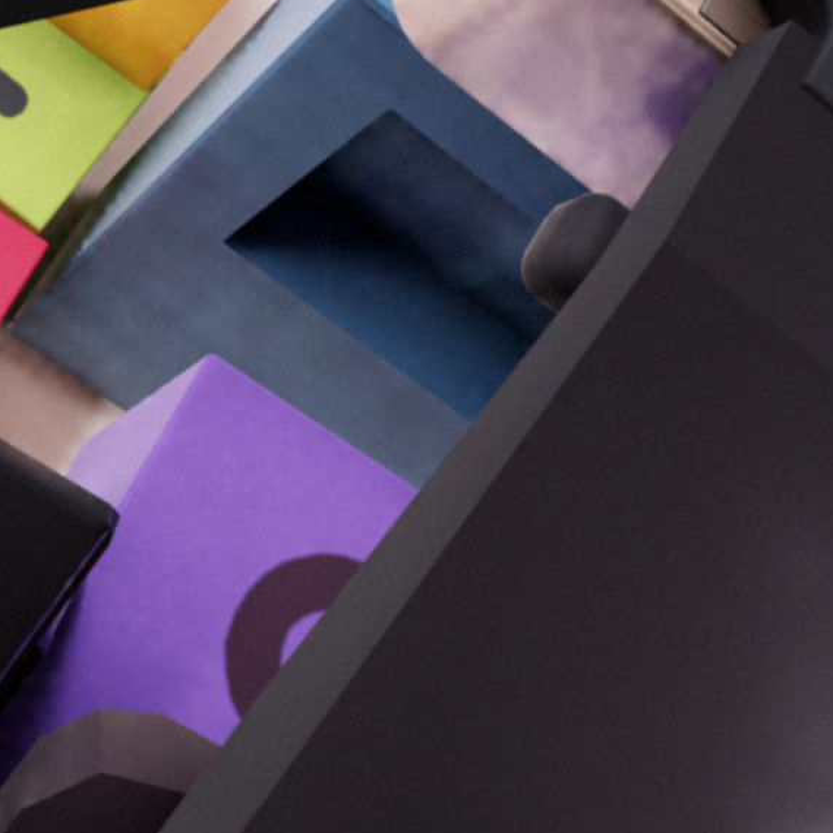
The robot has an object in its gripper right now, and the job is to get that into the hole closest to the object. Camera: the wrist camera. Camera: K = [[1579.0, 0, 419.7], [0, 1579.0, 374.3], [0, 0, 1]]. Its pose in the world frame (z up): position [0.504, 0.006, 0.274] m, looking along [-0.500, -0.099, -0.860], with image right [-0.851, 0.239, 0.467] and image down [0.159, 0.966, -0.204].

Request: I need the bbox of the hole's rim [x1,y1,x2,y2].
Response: [222, 107, 733, 450]
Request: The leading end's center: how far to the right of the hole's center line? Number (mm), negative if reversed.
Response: -3.3
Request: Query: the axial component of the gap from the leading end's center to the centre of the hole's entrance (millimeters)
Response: 30.7
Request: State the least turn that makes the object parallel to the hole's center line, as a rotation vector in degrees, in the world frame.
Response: [0, 0, -1]
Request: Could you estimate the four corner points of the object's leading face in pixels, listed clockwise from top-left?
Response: x=87, y=438, x=211, y=350, x=584, y=598, x=393, y=631
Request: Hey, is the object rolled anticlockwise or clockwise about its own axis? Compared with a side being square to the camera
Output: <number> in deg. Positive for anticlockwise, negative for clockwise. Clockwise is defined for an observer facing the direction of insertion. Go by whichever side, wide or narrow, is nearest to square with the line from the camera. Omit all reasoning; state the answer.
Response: -16
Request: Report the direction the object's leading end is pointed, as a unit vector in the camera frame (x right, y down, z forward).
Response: [0.42, -0.81, 0.41]
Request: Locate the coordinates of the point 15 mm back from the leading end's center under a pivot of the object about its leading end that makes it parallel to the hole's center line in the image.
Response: x=257, y=619
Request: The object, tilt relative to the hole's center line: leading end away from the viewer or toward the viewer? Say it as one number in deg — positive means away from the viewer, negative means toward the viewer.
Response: -1
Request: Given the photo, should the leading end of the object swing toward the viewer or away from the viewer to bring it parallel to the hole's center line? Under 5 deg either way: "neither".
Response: neither
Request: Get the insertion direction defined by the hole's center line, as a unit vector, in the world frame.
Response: [-0.70, -0.71, 0.00]
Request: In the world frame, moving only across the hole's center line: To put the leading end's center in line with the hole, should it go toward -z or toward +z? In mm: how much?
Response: 7.4 mm +z
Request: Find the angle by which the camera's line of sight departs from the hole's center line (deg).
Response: 62
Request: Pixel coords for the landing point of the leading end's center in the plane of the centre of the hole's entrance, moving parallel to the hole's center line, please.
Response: x=424, y=313
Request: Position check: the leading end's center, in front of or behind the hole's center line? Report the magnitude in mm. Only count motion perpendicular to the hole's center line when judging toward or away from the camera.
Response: 6.7 mm behind
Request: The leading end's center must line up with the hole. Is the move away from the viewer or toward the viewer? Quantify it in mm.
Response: 6.7 mm toward
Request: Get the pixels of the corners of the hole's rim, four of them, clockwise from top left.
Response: x=222, y=241, x=389, y=107, x=733, y=376, x=509, y=450
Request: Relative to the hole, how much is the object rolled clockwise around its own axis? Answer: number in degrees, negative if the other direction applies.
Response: -1
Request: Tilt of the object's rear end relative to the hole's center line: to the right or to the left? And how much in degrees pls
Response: 1 deg right
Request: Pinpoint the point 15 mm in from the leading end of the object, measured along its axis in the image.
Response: x=258, y=620
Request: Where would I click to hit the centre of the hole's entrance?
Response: x=458, y=304
